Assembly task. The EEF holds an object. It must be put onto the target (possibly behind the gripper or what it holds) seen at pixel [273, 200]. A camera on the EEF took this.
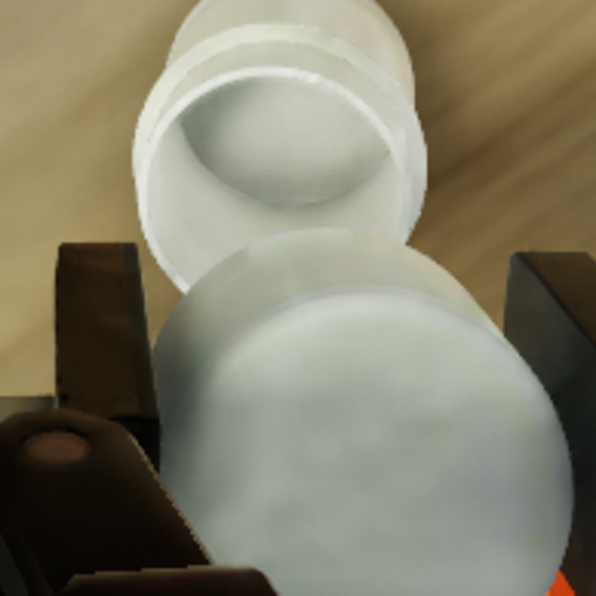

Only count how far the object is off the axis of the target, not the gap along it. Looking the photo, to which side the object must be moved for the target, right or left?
Left
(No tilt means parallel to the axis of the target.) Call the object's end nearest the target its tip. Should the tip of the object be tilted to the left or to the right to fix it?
The tip should be tilted to the right.
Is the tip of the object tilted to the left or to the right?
The tip is tilted to the left.
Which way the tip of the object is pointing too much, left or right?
It points too much to the left.
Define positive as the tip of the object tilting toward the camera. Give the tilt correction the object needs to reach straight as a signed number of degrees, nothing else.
6
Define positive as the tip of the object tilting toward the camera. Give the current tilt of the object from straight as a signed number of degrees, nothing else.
-6
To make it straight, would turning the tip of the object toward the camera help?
Yes
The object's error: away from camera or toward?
Away from the camera.
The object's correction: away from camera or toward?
Toward the camera.
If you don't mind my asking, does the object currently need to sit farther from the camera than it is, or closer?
closer
